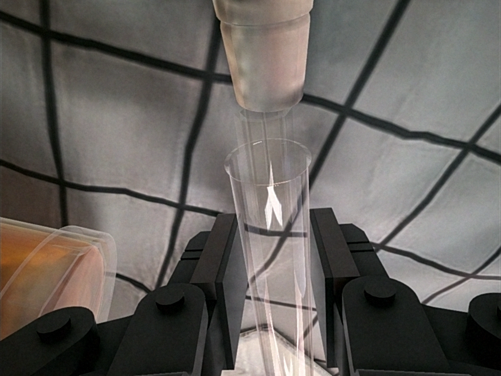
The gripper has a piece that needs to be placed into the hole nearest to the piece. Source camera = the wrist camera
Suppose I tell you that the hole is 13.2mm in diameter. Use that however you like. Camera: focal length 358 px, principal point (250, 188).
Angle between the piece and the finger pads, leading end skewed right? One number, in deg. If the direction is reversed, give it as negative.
-1
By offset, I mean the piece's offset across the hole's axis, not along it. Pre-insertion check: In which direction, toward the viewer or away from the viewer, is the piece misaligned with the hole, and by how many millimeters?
Toward the viewer, 3.1 mm
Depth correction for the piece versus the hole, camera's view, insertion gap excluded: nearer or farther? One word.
farther
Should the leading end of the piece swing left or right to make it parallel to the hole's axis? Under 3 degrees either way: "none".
none
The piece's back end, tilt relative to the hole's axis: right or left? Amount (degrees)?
1 degree right
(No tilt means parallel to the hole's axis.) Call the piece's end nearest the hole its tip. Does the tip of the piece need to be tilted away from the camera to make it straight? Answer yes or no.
no
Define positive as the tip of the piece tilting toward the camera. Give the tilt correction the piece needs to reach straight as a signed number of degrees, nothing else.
5
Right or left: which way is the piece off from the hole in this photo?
It's off to the left.
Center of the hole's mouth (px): (269, 97)
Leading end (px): (262, 110)
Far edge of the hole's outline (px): (268, 84)
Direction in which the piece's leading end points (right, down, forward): [-0.11, -0.81, -0.57]
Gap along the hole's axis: 1.4 mm
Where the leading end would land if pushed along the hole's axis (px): (262, 104)
